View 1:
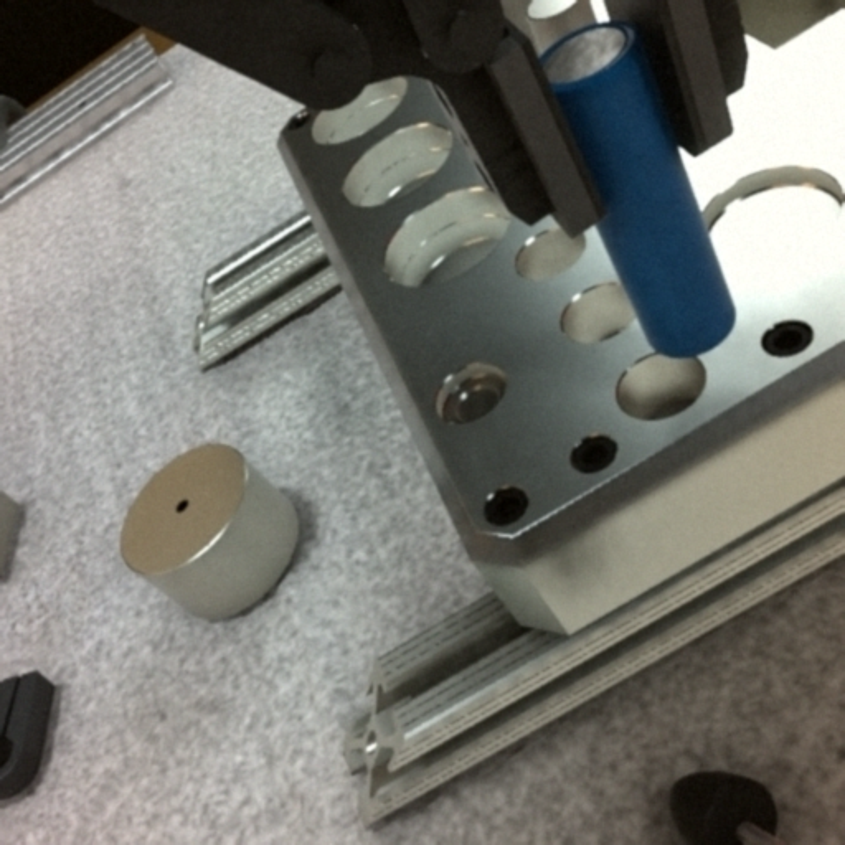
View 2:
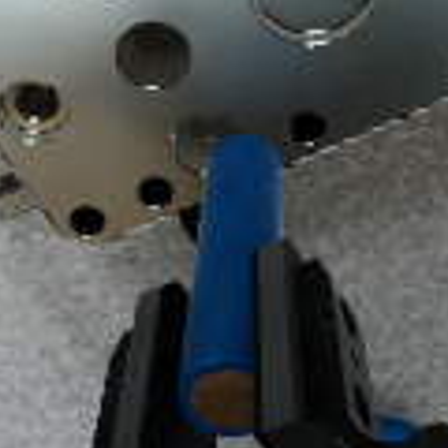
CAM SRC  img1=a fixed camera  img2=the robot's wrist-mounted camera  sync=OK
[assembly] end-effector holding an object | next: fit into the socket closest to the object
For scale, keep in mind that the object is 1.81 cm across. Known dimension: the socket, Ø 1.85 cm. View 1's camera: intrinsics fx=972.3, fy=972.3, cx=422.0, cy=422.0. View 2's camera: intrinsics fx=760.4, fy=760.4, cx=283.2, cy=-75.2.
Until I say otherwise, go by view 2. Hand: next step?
Shift the object 9.5 mm left and 3.7 mm farther from the camera. Then push it straight in.
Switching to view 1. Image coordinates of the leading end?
[691, 326]
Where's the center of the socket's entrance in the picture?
[660, 384]
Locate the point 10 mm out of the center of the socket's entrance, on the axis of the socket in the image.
[646, 353]
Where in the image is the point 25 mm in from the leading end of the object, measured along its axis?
[654, 234]
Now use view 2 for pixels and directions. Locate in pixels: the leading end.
[244, 163]
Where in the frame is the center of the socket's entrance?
[208, 144]
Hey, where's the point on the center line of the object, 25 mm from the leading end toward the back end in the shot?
[239, 236]
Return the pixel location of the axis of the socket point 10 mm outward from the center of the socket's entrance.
[205, 169]
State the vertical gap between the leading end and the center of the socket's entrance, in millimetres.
11.6
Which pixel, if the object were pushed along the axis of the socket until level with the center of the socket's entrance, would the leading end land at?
[245, 135]
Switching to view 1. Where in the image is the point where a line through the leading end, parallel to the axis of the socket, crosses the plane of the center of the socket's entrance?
[705, 363]
